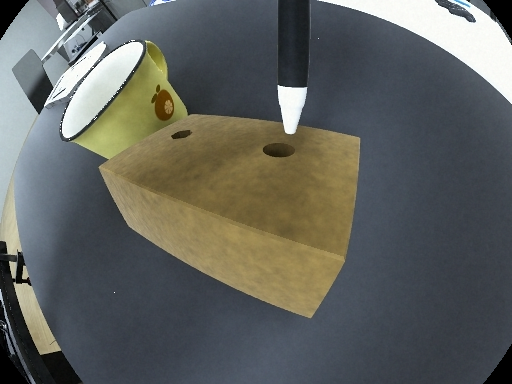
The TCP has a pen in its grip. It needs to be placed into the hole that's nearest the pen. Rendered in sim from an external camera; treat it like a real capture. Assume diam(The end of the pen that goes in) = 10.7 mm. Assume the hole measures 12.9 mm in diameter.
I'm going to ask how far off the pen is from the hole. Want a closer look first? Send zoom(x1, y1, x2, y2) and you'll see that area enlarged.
zoom(180, 30, 350, 200)
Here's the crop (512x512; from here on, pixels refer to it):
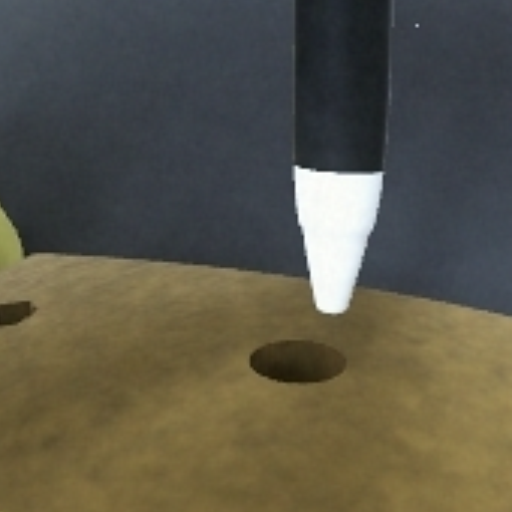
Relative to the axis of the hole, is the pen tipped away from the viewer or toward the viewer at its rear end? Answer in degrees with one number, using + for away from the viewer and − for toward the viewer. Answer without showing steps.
-1
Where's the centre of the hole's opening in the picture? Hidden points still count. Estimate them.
[297, 360]
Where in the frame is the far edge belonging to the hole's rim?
[299, 340]
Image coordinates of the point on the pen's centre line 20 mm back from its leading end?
[339, 152]
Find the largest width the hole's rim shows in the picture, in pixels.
98
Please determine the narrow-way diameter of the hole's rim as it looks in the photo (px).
43
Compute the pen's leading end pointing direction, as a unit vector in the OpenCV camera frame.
[0.02, 0.78, 0.63]
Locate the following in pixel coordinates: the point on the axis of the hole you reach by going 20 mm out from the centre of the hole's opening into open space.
[300, 211]
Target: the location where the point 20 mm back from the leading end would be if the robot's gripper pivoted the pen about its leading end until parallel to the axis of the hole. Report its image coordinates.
[336, 151]
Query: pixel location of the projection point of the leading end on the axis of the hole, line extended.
[298, 308]
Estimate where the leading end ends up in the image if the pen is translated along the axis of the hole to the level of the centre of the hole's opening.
[329, 360]
